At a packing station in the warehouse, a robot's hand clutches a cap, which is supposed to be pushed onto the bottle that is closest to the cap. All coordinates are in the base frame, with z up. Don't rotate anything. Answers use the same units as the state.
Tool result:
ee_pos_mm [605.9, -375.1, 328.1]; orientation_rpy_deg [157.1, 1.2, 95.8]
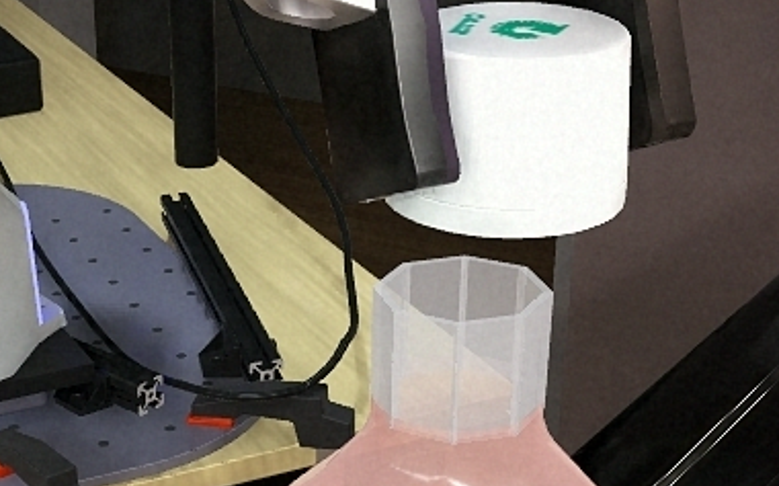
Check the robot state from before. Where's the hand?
[605.9, -375.1, 328.1]
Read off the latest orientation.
[157.1, 1.2, 95.8]
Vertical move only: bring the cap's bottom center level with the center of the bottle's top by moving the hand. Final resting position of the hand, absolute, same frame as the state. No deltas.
[605.9, -375.1, 305.6]
